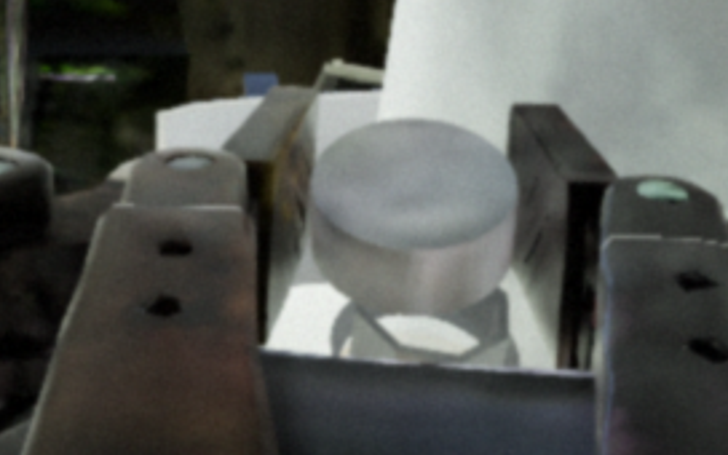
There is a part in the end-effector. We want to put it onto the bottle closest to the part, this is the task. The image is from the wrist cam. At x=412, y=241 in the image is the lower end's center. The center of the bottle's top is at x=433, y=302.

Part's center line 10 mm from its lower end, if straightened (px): x=422, y=179
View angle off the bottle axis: 50°
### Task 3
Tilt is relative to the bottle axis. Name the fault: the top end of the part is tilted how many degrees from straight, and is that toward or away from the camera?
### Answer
6 degrees toward the camera
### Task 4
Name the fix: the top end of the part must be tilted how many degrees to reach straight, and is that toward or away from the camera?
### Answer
6 degrees away from the camera
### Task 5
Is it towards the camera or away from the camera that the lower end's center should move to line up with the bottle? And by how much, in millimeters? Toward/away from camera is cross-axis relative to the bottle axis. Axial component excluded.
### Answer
1.9 mm towards
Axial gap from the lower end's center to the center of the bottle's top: 7.9 mm
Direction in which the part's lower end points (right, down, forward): [-0.01, 0.90, 0.44]
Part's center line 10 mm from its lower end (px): x=413, y=183
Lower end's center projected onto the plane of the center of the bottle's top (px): x=404, y=286
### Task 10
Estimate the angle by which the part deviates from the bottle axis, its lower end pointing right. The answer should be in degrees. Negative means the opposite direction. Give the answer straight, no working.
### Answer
+6
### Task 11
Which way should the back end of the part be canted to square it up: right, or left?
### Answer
It should be canted right.
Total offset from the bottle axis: 4.8 mm
